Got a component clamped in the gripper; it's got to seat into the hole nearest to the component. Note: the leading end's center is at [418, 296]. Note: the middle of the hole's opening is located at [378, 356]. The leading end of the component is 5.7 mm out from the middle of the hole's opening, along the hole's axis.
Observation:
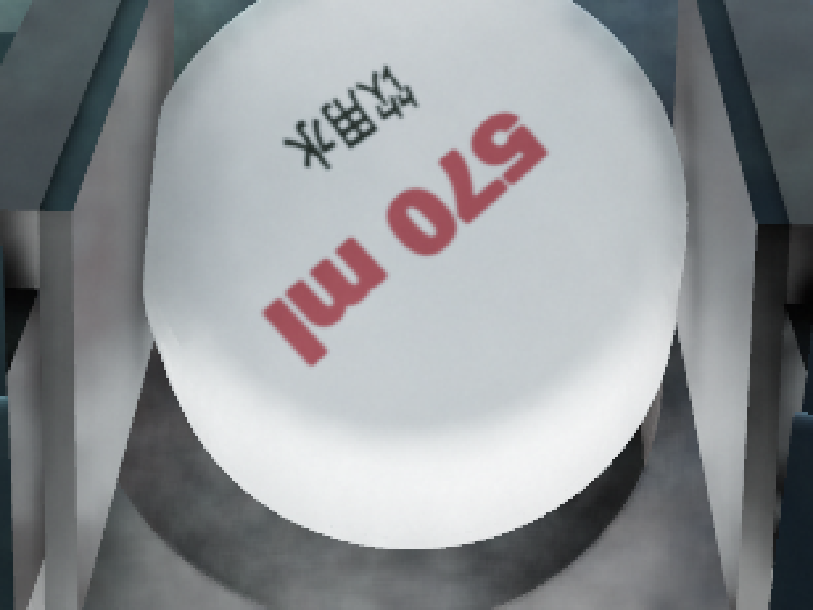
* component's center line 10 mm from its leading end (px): [411, 238]
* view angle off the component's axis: 20°
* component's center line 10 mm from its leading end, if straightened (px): [427, 204]
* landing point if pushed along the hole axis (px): [413, 346]

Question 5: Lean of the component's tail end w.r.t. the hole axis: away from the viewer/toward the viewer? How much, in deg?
13° toward

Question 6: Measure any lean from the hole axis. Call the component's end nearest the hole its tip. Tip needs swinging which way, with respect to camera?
Toward the camera.

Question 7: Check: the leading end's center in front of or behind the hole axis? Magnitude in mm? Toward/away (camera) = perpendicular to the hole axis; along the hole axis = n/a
1.0 mm behind

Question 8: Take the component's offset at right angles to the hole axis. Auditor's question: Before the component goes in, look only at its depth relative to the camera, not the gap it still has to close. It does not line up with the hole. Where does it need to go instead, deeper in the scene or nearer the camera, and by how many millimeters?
Nearer the camera, 1.0 mm

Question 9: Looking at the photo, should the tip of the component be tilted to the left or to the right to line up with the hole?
To the left.

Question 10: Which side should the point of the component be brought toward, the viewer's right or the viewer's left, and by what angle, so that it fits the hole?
The viewer's left, 5°
